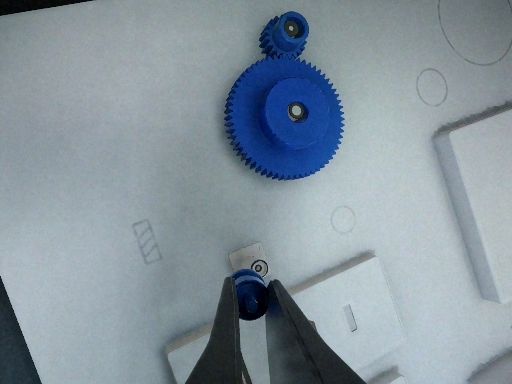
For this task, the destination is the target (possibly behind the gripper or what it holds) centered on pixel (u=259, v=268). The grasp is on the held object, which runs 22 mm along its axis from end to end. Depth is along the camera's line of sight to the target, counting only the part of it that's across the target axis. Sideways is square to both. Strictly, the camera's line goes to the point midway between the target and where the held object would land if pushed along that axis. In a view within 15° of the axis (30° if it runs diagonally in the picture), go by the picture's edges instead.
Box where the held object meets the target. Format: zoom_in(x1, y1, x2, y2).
zoom_in(130, 210, 300, 380)
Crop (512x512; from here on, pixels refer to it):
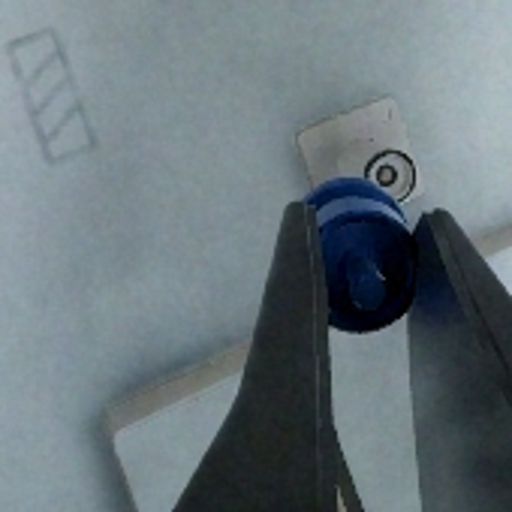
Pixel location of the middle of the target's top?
(391, 177)
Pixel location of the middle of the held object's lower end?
(347, 236)
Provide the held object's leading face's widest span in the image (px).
123 px
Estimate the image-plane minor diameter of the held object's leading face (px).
118 px
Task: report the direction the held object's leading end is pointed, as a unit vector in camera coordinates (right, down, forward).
[-0.13, 0.00, 0.99]
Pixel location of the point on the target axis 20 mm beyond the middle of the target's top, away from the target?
(437, 199)
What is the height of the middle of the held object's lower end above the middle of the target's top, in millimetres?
29.9 mm
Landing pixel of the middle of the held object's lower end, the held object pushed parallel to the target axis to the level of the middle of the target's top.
(292, 195)
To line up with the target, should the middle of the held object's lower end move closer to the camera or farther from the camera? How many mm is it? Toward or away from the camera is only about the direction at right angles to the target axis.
farther, 12.0 mm
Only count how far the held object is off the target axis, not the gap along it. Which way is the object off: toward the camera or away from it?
Toward the camera, 12.0 mm.
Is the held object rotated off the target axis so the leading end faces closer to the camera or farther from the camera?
farther
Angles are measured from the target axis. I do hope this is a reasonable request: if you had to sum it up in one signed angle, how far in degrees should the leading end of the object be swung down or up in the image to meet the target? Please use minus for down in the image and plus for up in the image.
-8°
